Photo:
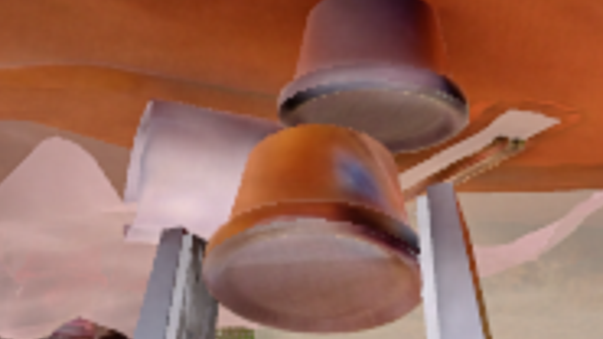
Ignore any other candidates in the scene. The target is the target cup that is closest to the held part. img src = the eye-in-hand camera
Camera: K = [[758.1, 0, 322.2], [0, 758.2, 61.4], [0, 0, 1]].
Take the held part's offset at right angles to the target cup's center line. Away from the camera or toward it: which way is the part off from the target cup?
toward
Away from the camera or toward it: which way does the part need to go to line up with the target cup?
away
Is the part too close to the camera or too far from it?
Too close
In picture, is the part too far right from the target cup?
No
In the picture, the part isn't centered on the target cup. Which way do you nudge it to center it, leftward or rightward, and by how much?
Rightward, 11 mm
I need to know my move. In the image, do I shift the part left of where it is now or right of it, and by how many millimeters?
Right of it, 11 mm
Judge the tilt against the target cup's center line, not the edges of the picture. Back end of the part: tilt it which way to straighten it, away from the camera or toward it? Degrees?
Away from the camera, 17°
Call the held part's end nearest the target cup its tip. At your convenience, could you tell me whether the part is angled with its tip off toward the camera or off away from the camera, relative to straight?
Away
